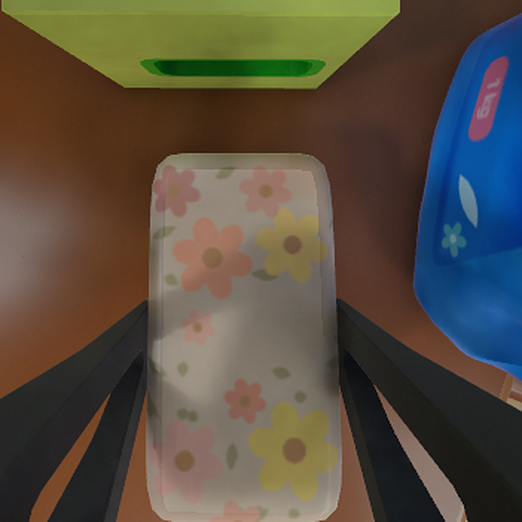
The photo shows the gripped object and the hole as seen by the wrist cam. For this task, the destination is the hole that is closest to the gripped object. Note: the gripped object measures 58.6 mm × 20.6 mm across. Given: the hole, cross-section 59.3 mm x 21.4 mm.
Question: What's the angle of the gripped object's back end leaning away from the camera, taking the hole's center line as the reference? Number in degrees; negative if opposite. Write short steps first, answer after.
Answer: If it were straight, the gripped object would be seen about 89° from end-on
It's seen about 82° from end-on
Its back end leans 89 - 82 = 7° nearer to the camera, so its leading end points further from the camera
=> -7
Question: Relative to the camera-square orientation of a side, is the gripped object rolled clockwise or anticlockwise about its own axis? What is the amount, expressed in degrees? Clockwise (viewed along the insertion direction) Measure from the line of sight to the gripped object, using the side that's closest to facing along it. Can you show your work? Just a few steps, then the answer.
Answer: Across its leading end, its midline runs from (169, 155) to (310, 153)
Square to the camera, that would run from (169, 155) to (310, 153)
So it's rolled about 0°
=> 0 deg
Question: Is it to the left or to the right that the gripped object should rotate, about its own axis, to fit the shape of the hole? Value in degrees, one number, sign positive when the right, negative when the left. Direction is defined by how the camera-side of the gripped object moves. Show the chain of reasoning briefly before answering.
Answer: Across its leading end, its midline runs from (169, 155) to (310, 153)
Matched to the hole, that would run from (169, 155) to (310, 153)
So it's rolled about 0°
=> 0
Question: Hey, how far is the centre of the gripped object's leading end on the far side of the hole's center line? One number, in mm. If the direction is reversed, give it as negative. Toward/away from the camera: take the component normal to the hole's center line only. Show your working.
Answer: Leading end at (240, 154), hole at (233, 68)
Gap along the axis ≈ 33.4 mm
Pushed straight in, it lands at (240, 55)
Its miss has a component of 13.1 px nearer to the camera
Scale that way ≈ 0.82 px/mm
Offset = 13.1 / 0.82 = 16.0 mm
=> -16.0
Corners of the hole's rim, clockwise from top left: (149, 60), (316, 60), (304, 76), (163, 75)
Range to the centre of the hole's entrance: 13.1 cm
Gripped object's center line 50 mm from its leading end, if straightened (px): (240, 299)
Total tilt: 7 deg
